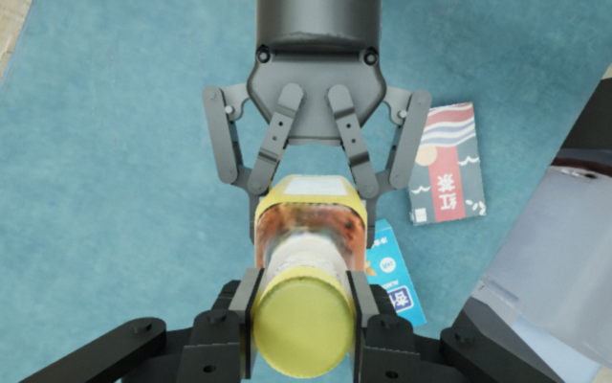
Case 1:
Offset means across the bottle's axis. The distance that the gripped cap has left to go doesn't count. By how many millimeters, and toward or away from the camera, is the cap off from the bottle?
2.5 mm away from the camera.
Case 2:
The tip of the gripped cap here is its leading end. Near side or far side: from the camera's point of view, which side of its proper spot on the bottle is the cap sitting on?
Far side
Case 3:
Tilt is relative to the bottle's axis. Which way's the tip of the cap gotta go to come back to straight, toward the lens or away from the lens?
Toward
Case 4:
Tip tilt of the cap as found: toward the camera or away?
As found, the tip is tilted 8° away from the camera.
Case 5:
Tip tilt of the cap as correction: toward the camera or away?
As correction, the tip should be tilted 8° toward the camera.
